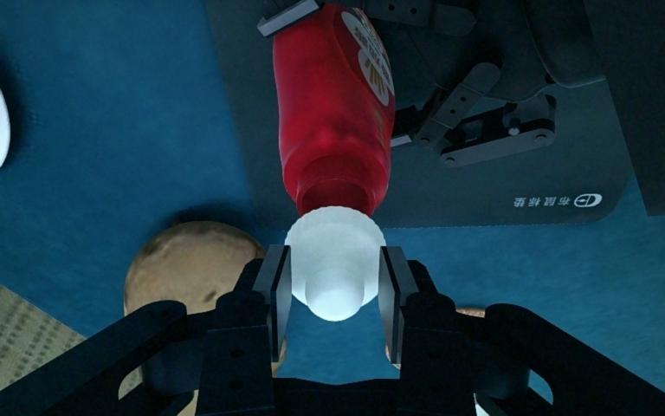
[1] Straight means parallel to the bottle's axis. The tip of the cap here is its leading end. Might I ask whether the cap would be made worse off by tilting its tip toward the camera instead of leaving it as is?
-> No
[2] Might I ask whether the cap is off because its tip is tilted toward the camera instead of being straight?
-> No
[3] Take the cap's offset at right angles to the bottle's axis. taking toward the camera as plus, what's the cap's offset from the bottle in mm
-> -12.3 mm
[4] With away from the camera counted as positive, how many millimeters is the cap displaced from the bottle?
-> 12.3 mm
